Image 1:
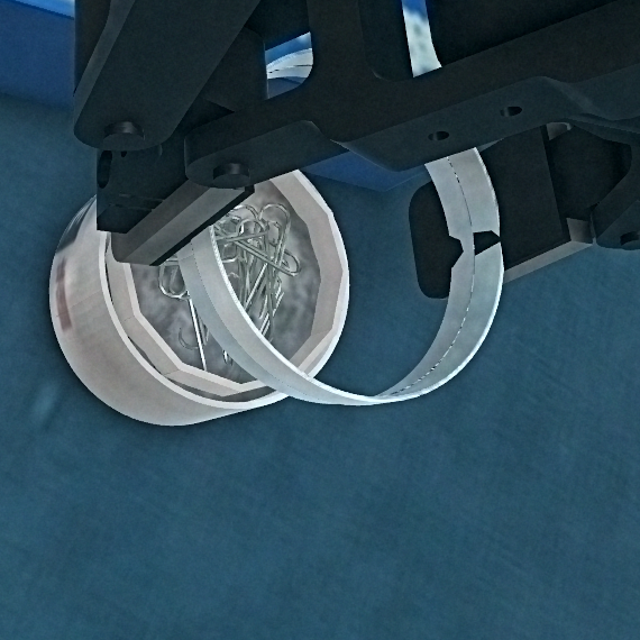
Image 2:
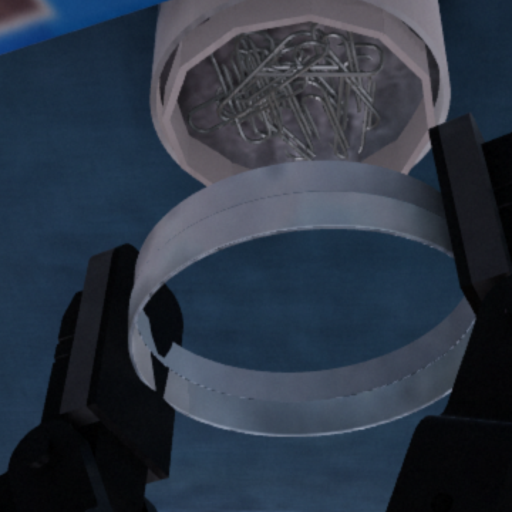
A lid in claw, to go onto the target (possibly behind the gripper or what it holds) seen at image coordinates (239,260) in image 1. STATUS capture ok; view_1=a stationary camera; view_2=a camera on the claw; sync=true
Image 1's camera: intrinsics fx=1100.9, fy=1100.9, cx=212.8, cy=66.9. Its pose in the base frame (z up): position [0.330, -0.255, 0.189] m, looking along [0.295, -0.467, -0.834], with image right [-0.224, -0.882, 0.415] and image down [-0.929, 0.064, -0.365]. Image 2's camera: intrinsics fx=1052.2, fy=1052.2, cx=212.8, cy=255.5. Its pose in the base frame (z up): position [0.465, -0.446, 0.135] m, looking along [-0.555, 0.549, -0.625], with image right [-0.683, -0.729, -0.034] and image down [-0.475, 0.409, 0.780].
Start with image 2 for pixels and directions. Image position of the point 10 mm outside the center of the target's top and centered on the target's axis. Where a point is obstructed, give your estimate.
[299, 163]

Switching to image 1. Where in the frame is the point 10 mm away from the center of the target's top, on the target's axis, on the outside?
[262, 248]

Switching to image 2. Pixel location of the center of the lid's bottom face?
[304, 279]

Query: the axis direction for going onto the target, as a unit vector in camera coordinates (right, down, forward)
[0.03, -0.78, 0.63]

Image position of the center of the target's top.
[298, 124]

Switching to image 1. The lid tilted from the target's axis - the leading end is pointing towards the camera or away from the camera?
Towards

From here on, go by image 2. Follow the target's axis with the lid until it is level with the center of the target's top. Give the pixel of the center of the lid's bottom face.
[301, 135]

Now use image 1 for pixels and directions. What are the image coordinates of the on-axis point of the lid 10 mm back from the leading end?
[353, 219]

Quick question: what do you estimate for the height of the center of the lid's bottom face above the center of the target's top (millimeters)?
34.1 mm

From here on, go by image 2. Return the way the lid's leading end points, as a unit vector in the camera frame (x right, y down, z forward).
[-0.03, -0.77, 0.63]

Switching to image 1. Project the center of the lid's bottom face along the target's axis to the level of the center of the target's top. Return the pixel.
[235, 273]

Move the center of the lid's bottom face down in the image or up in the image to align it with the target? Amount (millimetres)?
Up, 2.0 mm

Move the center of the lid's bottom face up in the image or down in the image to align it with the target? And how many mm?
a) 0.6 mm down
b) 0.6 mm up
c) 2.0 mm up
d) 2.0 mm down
c

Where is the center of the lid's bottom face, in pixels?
[320, 232]

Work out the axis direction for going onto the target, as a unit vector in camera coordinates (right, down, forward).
[-0.41, 0.36, 0.83]

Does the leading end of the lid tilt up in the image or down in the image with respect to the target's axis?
Up

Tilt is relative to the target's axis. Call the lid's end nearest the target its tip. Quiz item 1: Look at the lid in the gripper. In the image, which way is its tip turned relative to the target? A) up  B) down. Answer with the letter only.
A

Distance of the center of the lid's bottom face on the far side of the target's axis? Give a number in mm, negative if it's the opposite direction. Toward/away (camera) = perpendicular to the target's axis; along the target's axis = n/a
-2.1

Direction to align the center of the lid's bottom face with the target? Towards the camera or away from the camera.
Away

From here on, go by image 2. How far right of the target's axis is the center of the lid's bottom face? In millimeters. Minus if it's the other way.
0.3

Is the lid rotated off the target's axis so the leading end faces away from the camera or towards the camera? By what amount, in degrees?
0 deg
